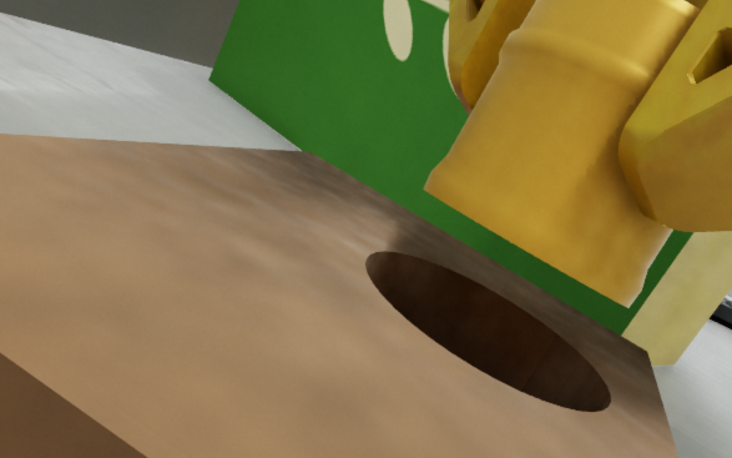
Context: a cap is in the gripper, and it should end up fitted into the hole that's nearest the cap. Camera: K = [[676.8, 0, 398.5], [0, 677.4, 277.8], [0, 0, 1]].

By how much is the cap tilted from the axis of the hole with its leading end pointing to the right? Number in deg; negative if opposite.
0

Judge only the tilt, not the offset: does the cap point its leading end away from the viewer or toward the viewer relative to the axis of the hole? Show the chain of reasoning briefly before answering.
If it were straight, the cap would be seen about 82° from end-on
It's seen about 89° from end-on
Its back end leans 89 - 82 = 7° away from the viewer, so its leading end points toward the viewer
So: Toward

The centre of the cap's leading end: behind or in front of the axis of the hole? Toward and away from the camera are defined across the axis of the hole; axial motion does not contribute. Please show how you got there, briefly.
Leading end at [523, 246], hole at [488, 323]
Gap along the axis ≈ 10.0 mm
Pushed straight in, it lands at [489, 304]
Its miss has a component of 16.6 px away from the viewer
Scale that way ≈ 1.76 px/mm
Offset = 16.6 / 1.76 = 9.4 mm
So: Behind
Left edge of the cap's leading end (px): [424, 188]
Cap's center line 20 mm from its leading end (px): [598, 123]
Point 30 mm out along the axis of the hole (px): [610, 121]
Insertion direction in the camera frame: [-0.47, 0.84, 0.27]
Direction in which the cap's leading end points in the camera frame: [-0.49, 0.86, 0.15]
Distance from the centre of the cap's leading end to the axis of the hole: 9.5 mm
